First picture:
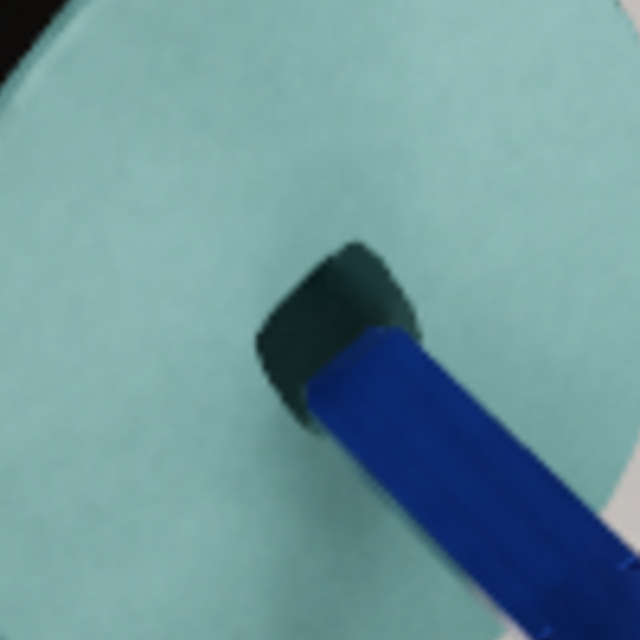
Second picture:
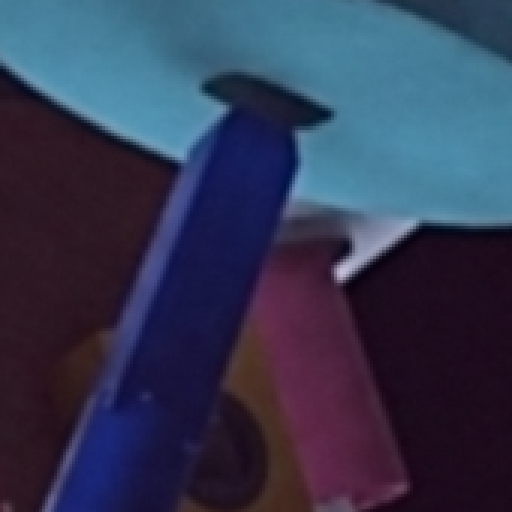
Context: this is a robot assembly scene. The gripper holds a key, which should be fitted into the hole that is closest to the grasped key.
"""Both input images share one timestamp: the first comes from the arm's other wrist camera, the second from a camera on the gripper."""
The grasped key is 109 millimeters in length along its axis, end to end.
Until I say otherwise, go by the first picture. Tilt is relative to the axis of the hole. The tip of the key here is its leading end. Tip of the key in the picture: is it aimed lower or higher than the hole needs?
higher
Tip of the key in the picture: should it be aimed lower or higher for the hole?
lower
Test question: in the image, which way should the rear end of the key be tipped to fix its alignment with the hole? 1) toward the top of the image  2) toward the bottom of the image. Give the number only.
1
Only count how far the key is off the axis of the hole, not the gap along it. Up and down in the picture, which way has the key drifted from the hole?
Down
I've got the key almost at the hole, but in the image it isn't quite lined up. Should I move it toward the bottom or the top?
top
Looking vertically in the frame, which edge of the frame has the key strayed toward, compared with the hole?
The bottom edge
